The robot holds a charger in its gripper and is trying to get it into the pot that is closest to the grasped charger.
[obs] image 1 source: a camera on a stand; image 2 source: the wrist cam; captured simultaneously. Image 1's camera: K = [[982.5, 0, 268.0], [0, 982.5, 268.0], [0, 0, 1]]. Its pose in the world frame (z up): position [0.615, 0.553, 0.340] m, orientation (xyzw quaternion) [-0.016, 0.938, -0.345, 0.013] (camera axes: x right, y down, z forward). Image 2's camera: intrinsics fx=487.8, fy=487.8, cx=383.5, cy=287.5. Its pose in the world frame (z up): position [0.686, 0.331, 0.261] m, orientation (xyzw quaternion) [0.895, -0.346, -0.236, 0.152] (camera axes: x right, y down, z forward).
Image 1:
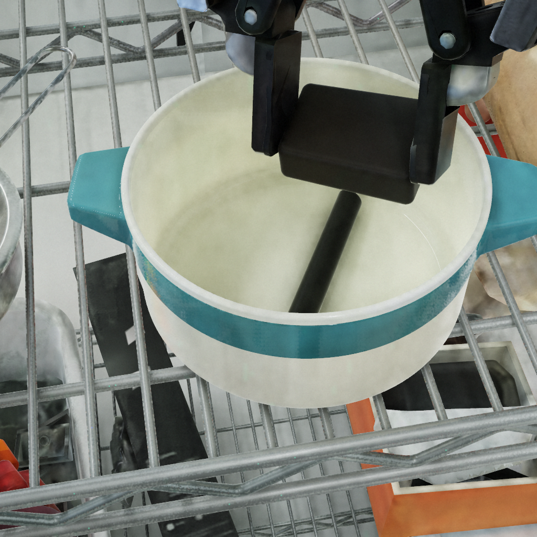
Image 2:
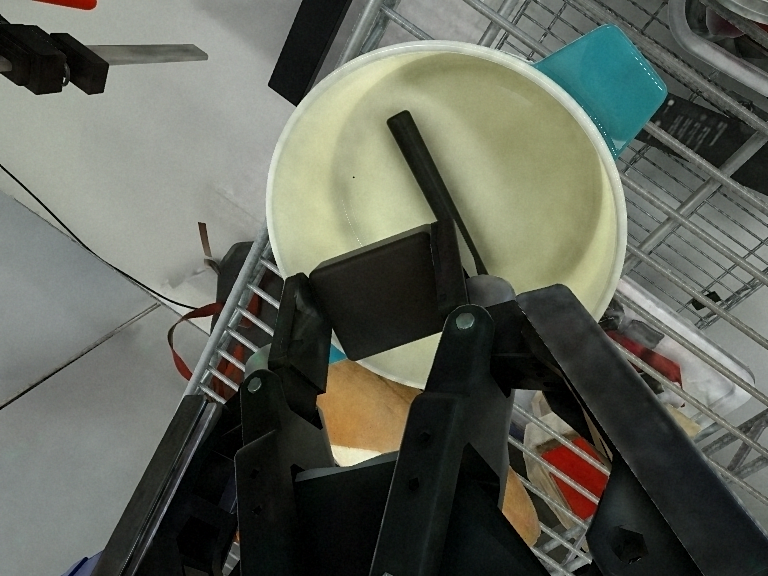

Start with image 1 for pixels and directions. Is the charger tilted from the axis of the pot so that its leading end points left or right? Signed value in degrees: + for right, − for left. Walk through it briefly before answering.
Leading end at [358, 156]
10 mm back along its center line: [357, 134]
If it were straight, that would be at [360, 133]
The difference has a component of 2.7 px left
At about 3.07 px/mm, that's 2.7 / 3.07 = 0.9 mm
Its rear end leans asin(0.9 / 10) = 5° that way, so its leading end points right
=> 5
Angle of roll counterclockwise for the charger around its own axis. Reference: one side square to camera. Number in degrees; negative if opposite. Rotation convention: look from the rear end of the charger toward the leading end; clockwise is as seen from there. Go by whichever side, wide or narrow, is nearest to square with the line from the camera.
-20
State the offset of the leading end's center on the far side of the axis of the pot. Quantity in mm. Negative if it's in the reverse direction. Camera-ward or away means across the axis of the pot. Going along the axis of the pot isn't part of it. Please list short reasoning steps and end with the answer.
Image 1: leading end at [358, 156], pot at [306, 172]
Image 2: leading end at [395, 285], pot at [425, 244]
Let g be the gap along the axis, d the offset away from image 1's camera, and s the offset to the right in image 1
s ≈ 17.0 mm
In image 1 it looks 5.6 mm out along the axis: 0.72 g + 0.69 d - 0.02 s = 5.6
In image 2 it looks -0.7 mm across the axis (right is positive): 0.96 d - 0.27 s = -0.7
Solving: g = 4.4 mm, d = 4.1 mm
=> 4.1
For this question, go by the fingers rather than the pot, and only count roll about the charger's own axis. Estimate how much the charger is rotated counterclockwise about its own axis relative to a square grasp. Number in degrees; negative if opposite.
1
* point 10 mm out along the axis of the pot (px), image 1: [307, 150]
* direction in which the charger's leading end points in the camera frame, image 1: [0.10, 0.63, 0.77]
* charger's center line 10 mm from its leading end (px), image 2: [387, 295]
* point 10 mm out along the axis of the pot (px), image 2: [417, 255]
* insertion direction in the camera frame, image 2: [0.32, -0.44, 0.84]
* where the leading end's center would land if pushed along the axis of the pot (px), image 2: [398, 279]
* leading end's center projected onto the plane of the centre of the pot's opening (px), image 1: [357, 166]
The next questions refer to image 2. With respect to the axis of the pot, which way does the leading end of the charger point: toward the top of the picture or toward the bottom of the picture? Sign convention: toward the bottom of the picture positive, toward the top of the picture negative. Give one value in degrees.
5
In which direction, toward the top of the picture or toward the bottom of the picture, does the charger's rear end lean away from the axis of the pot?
up
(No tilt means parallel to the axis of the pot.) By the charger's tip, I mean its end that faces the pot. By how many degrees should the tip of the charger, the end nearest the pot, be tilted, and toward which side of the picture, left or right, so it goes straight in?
3° to the right
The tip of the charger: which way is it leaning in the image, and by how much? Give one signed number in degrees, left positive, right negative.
3°
